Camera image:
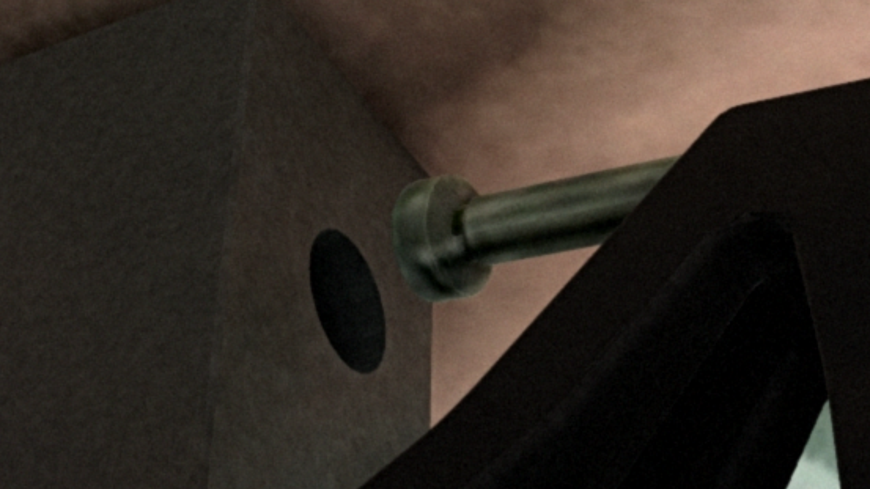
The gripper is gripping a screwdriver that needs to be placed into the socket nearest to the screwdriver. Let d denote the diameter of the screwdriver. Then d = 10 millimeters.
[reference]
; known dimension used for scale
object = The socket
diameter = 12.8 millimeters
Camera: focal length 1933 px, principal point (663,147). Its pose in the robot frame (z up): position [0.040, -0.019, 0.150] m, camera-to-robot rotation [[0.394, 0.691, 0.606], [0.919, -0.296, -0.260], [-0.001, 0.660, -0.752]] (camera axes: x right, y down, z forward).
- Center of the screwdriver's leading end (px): (419,243)
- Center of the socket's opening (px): (348,300)
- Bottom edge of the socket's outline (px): (371,373)
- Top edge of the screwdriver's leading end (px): (406,182)
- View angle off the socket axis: 65 deg
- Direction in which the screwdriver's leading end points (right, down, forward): [-0.88, 0.18, 0.43]
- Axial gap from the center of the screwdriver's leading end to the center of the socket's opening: 9.9 mm
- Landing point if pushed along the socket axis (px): (313,276)
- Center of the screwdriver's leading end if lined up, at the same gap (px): (452,268)
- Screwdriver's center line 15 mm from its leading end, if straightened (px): (586,189)
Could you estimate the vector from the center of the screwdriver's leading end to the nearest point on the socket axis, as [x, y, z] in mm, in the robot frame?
[5.4, 0.0, -2.0]
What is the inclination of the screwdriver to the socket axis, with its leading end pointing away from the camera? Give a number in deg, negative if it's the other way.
+11
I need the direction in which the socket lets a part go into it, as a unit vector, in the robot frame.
[0.00, -1.00, 0.00]
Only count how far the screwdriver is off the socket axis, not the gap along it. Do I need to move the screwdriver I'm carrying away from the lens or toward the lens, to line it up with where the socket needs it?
I need to move it away from the lens.
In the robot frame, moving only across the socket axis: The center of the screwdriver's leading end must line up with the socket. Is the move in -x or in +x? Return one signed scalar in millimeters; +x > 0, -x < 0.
+5.4
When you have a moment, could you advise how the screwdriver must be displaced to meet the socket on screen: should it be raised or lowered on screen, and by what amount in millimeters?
Lowered, 2.8 mm
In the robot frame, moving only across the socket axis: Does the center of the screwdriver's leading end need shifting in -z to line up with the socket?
Yes
